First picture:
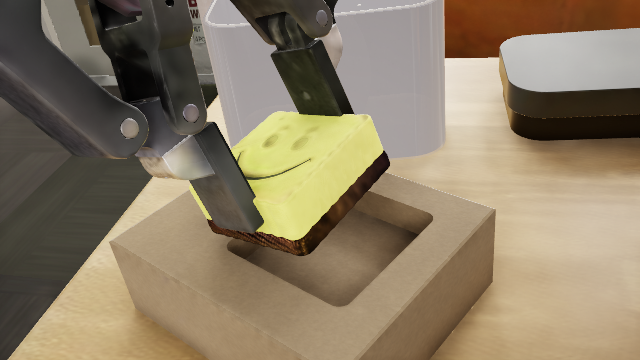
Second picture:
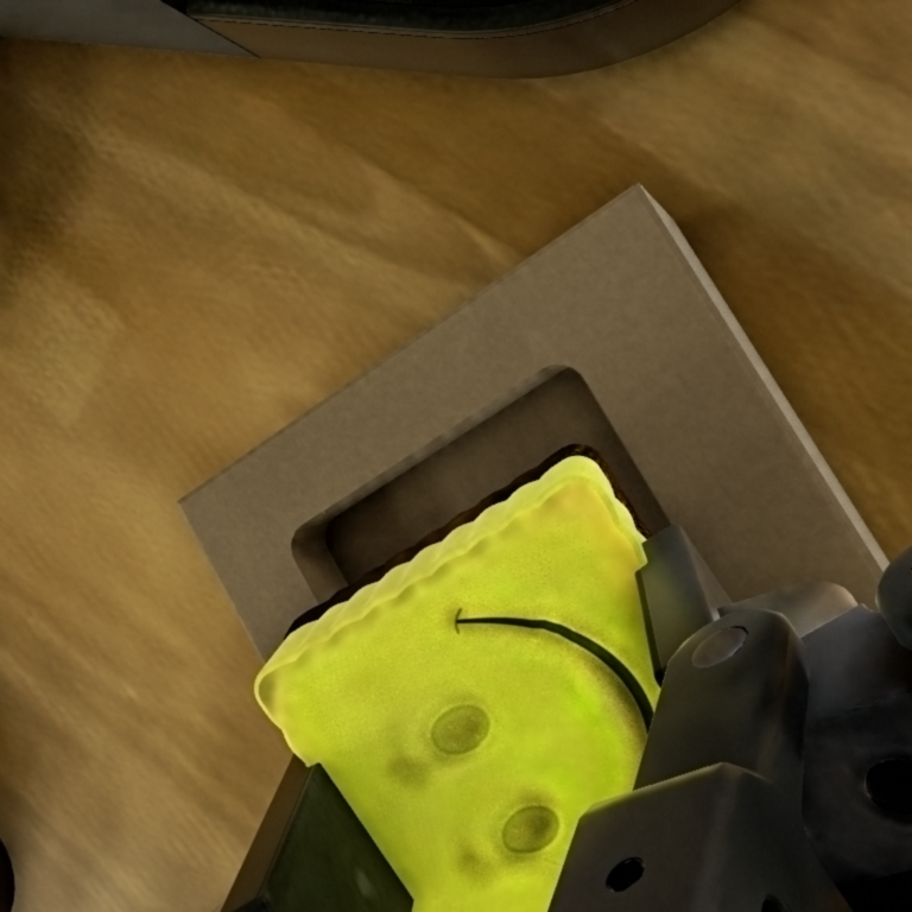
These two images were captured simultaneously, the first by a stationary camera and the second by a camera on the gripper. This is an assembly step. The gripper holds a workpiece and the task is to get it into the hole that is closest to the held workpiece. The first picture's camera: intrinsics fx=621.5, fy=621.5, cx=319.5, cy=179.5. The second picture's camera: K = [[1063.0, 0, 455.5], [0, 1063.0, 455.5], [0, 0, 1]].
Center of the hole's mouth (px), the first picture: (329, 231)
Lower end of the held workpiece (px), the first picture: (300, 198)
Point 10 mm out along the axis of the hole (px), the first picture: (326, 210)
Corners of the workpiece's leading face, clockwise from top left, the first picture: (208, 232), (294, 151), (395, 162), (307, 259)
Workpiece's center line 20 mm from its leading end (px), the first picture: (278, 153)
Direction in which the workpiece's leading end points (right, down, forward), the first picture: [0.37, 0.79, 0.49]
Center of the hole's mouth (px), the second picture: (509, 609)
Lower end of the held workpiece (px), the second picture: (532, 684)
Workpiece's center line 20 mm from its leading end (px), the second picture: (526, 747)
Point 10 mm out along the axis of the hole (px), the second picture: (489, 623)
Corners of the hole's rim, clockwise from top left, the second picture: (281, 537), (567, 352), (774, 693), (454, 850)
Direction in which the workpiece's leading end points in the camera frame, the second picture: [0.11, -0.17, 0.98]
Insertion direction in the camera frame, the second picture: [0.33, -0.06, 0.94]
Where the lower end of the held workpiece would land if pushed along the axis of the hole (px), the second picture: (554, 662)
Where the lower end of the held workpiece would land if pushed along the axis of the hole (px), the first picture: (304, 225)
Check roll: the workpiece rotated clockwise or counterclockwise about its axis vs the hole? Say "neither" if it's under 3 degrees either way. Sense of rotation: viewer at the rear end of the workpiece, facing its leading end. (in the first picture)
neither
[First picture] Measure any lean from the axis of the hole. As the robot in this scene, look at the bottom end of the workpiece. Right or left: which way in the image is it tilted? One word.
right
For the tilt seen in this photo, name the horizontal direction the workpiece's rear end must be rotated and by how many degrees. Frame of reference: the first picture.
Right, 14.2°
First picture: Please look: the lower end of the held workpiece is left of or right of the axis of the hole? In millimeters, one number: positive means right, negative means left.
-9
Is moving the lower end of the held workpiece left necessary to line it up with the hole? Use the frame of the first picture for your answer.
No
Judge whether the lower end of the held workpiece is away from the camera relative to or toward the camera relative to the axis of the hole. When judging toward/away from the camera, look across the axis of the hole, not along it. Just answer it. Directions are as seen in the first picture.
Away
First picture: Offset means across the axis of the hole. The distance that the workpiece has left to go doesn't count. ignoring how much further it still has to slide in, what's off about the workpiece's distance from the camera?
it's too far
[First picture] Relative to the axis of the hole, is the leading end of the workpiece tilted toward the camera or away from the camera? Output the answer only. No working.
Toward
